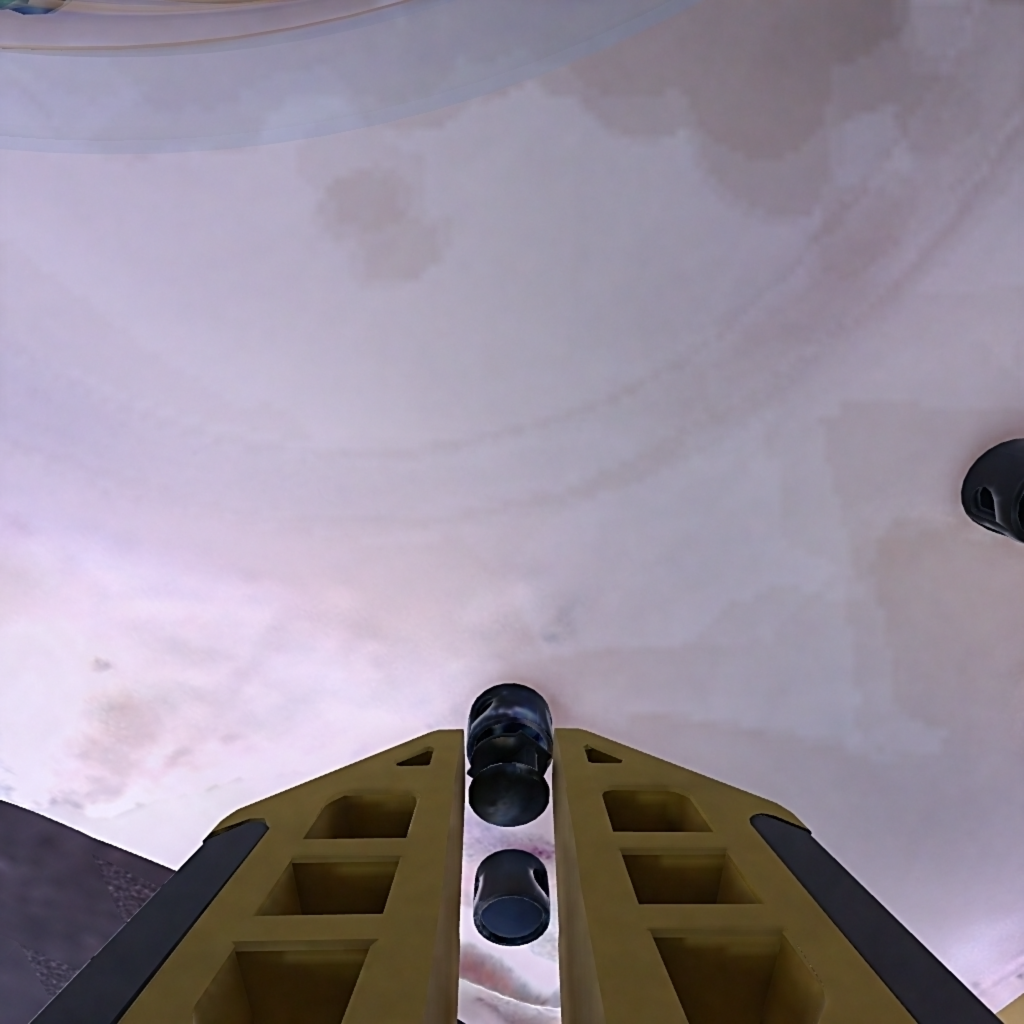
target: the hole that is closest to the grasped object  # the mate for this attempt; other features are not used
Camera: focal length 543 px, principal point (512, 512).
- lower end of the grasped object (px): (508, 761)
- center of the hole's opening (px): (510, 753)
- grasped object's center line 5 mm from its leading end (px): (508, 785)
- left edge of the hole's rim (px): (473, 753)
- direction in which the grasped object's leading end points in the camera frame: [-0.01, -0.39, 0.92]
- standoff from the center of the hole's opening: 0.51 cm
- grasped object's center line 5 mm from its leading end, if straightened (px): (508, 784)

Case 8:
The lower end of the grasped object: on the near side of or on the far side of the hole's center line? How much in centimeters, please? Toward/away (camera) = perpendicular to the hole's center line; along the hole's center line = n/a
near side, 0.31 cm

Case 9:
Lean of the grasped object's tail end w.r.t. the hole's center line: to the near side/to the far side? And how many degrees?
far side, 4.6°
